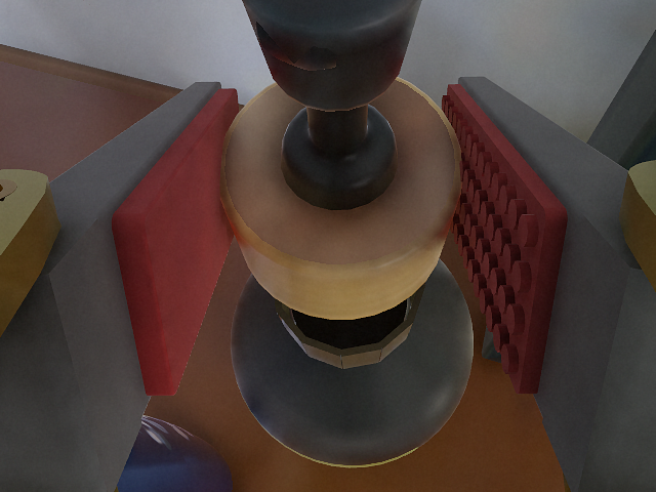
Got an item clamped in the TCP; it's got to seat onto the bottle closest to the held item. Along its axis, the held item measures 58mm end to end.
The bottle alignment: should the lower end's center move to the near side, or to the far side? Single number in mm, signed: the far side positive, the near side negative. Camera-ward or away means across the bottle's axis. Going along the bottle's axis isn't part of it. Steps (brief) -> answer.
Lower end at (341,224), bottle at (346,278)
Gap along the axis ≈ 15.8 mm
Pushed straight on, it lands at (343,251)
Its miss has a component of 27.1 px to the far side
Scale that way ≈ 4.62 px/mm
Offset = 27.1 / 4.62 = 5.9 mm
=> -5.9
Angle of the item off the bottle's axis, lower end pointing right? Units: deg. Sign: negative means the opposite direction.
-1
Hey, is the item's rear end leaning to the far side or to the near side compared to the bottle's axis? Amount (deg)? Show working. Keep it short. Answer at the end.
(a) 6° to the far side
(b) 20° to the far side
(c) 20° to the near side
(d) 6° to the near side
If it were straight, the item would be seen about 21° from end-on
It's seen about 27° from end-on
Its rear end leans 27 - 21 = 6° to the far side, so its lower end points to the near side
=> a
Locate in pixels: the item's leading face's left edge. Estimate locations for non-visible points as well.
(240,230)
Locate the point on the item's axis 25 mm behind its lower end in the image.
(338,147)
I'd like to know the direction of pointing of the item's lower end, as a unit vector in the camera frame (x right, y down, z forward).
[0.04, 0.41, 0.91]
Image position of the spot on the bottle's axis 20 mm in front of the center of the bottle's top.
(344,246)
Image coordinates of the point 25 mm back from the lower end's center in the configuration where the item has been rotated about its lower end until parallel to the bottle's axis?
(337,161)
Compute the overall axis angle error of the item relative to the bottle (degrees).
5°
